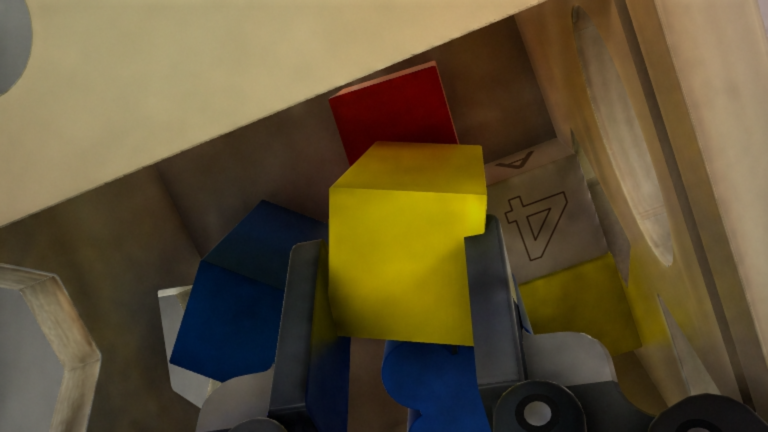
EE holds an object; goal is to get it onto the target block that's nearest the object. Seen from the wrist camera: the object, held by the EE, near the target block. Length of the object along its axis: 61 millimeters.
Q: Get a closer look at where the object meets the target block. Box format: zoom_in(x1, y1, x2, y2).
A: zoom_in(220, 22, 630, 432)
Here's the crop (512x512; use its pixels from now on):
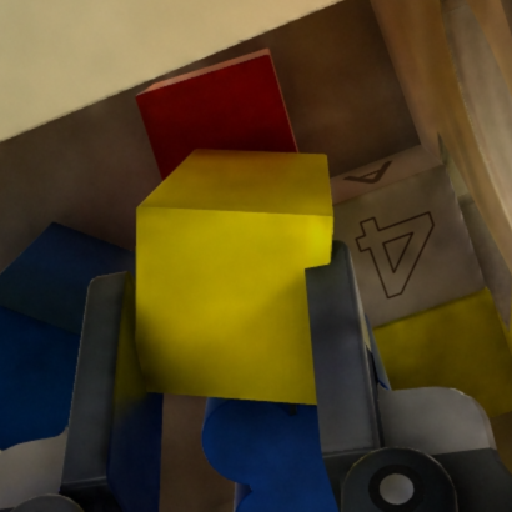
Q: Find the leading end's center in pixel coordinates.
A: [257, 221]
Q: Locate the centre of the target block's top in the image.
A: [241, 207]
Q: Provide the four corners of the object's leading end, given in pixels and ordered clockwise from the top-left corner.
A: [194, 147], [327, 154], [317, 292], [191, 284]
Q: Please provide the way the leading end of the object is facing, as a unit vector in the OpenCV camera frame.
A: [0.13, -0.26, 0.96]
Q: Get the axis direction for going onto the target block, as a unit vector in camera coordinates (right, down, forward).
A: [0.07, -0.26, 0.96]
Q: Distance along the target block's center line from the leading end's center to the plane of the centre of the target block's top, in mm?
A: Hard to tell when looking along the axis: probably 0 to 6 mm. A side view would help.
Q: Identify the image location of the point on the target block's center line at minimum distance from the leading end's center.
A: [241, 207]
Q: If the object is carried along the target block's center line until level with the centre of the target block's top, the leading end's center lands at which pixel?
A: [257, 220]
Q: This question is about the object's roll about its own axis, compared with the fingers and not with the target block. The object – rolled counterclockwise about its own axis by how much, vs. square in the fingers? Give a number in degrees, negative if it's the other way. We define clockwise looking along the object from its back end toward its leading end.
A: -13.5
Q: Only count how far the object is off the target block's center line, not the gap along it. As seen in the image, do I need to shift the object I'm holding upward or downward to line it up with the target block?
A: upward
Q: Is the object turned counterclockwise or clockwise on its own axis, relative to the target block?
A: clockwise
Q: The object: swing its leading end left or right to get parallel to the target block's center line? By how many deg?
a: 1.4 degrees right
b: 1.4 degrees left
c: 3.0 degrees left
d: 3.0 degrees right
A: c
